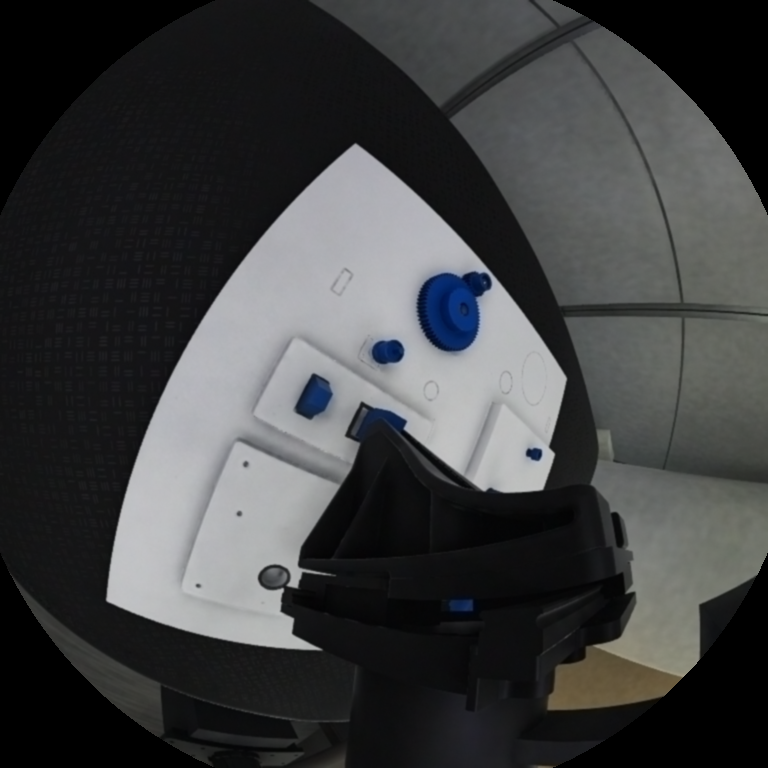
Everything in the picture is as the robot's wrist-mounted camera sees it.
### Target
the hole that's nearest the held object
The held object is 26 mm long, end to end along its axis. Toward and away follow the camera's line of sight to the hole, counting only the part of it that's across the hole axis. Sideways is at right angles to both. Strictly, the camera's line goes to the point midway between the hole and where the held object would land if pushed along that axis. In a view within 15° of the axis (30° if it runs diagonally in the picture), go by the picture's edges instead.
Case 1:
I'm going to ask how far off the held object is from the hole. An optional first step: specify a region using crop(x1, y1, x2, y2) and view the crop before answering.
crop(310, 380, 410, 480)
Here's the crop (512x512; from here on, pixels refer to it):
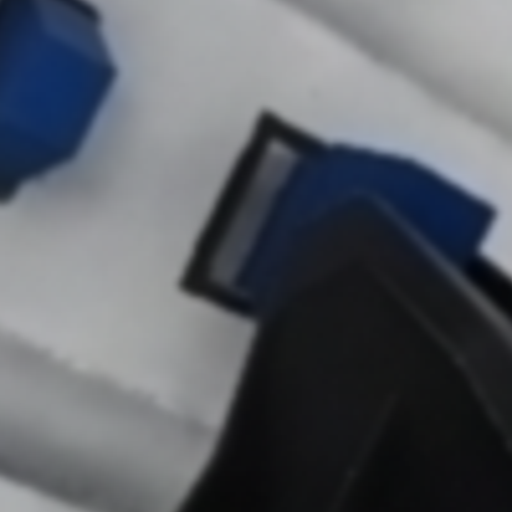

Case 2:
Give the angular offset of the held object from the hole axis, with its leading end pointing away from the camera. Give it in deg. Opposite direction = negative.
2

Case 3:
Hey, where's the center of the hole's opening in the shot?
[271, 223]

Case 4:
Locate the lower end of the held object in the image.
[290, 237]

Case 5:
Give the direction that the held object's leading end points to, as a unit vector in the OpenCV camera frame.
[-0.50, -0.03, 0.87]

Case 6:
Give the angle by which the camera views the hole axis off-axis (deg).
29 degrees

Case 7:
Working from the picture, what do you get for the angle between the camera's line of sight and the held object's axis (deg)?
28 degrees

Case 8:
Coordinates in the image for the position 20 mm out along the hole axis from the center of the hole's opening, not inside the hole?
[356, 251]

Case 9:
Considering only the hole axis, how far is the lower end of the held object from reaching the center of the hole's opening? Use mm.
9.4 mm

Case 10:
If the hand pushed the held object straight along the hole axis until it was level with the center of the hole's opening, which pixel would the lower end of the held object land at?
[253, 225]

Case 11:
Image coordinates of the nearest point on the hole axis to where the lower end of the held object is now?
[308, 235]
